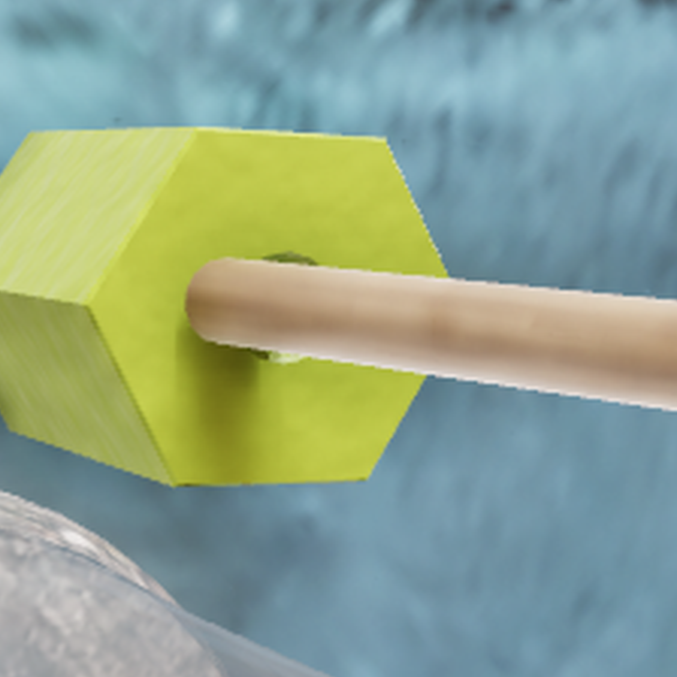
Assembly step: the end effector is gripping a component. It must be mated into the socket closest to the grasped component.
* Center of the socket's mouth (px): (285,307)
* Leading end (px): (219,300)
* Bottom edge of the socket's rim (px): (275,363)
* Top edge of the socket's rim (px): (294,251)
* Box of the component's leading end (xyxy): [181, 257, 256, 342]
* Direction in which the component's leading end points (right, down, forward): [-0.67, 0.02, 0.74]
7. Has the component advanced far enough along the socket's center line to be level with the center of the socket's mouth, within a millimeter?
Yes
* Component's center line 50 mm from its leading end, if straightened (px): (502,340)
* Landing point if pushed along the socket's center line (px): (216,299)
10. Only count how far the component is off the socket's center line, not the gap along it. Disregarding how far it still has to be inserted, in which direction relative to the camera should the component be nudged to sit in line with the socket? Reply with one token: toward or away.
away
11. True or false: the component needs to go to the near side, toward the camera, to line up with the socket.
False
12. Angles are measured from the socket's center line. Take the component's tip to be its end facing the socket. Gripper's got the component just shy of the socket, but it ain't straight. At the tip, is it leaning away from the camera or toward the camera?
Toward
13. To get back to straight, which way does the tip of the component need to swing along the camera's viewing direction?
Away from the camera
